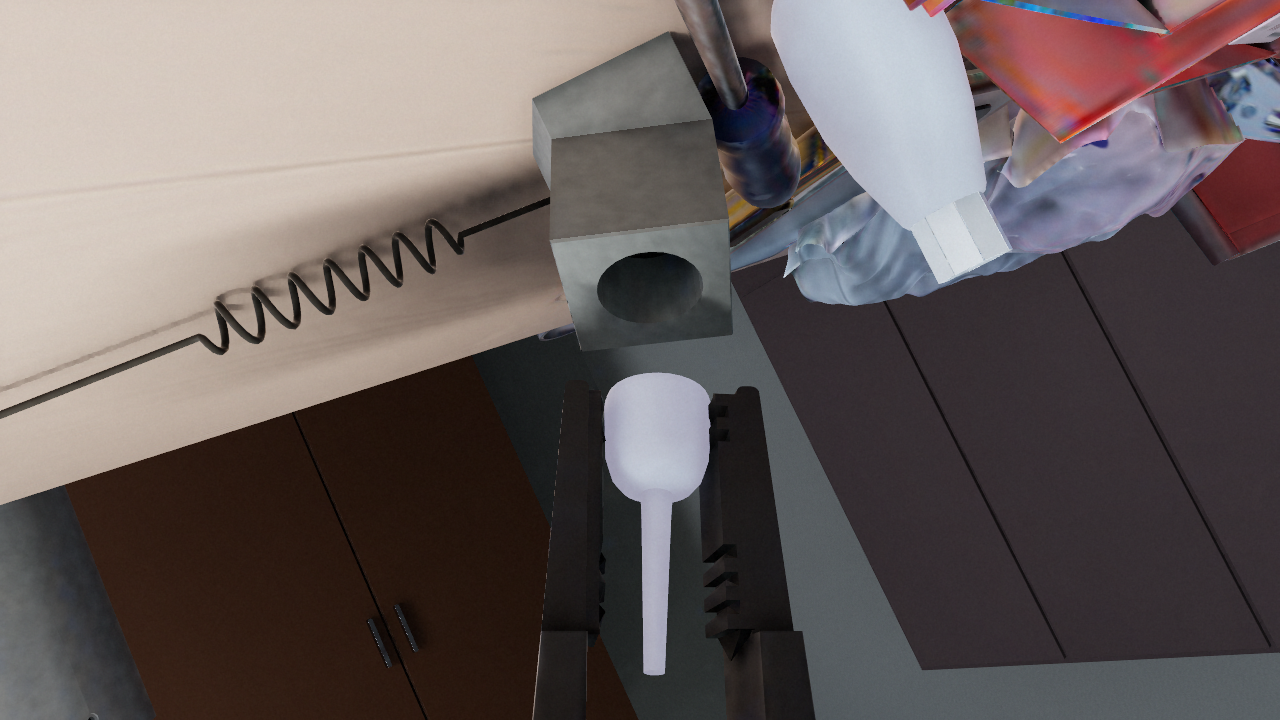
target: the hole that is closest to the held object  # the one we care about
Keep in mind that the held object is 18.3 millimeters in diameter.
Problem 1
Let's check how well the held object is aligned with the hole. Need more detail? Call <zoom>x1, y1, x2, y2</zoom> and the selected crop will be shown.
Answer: <zoom>250, 130, 840, 720</zoom>
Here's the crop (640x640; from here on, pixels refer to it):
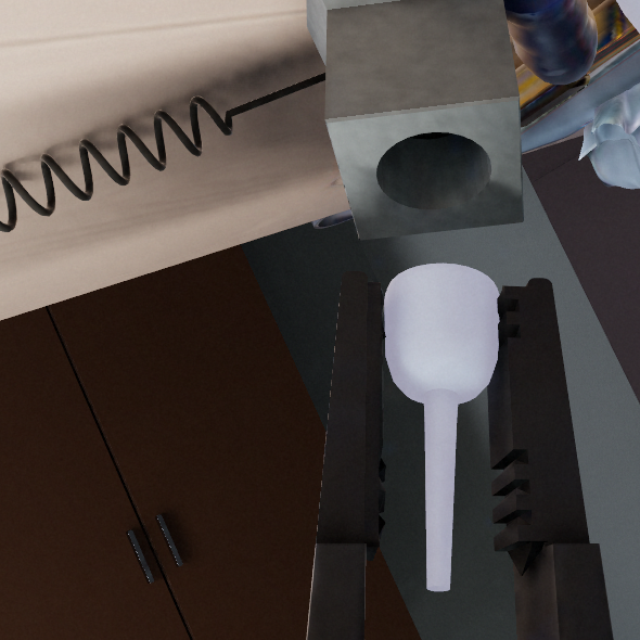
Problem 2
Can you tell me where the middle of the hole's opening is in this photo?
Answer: (434, 173)
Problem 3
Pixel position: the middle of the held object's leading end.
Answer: (442, 293)
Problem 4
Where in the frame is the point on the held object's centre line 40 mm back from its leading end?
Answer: (439, 549)
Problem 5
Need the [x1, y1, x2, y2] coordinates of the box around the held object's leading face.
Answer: [385, 262, 499, 322]
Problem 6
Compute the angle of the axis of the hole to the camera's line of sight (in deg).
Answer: 48°
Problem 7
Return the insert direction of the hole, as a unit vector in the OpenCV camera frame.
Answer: [-0.05, -0.80, 0.60]
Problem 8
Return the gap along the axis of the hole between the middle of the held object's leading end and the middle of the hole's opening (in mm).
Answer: 18 mm
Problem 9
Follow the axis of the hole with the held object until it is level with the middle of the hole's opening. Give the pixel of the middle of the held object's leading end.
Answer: (435, 204)
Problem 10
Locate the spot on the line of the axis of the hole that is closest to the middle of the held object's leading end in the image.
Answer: (441, 263)
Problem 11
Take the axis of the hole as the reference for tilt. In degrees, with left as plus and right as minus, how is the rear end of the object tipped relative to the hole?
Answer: +4°
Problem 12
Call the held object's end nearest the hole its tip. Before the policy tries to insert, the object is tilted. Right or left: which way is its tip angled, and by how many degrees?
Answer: Right, 4 degrees
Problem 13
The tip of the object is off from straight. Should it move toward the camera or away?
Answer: away
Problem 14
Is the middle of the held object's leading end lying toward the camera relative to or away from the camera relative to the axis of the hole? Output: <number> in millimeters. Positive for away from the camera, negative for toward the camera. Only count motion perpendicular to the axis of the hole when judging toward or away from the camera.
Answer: +8
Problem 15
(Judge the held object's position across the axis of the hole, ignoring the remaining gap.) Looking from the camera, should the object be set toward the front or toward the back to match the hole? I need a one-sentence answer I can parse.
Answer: It should be set toward the front.
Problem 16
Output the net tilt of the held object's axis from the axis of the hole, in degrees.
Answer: 5°
